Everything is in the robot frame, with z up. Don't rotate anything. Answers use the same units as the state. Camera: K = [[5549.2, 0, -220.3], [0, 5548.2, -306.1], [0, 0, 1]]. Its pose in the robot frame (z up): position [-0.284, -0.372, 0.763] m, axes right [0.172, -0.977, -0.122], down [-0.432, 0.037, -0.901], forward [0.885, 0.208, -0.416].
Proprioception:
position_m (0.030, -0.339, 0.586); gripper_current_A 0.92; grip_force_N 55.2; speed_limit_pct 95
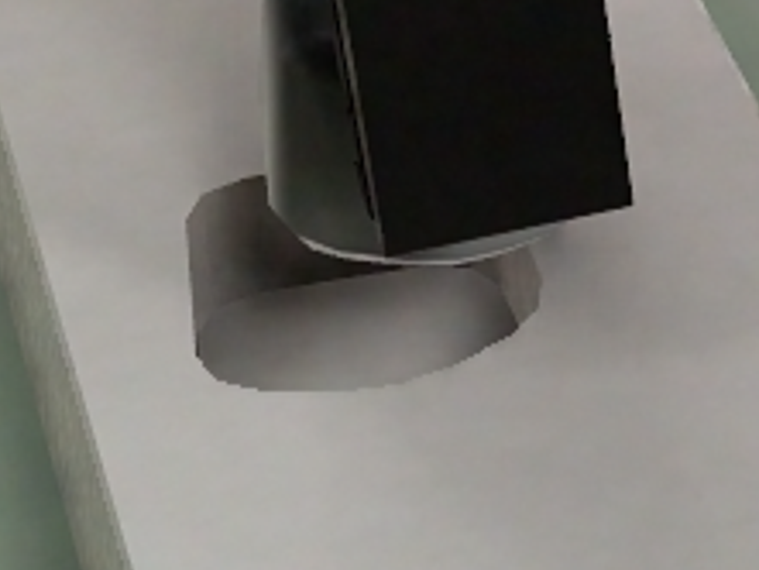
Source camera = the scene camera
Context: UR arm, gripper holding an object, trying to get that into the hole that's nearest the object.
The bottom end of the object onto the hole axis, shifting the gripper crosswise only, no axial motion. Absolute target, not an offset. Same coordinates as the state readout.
(0.026, -0.335, 0.586)
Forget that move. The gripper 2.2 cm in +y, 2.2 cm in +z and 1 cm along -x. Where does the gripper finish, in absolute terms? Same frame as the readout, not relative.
(0.020, -0.317, 0.608)
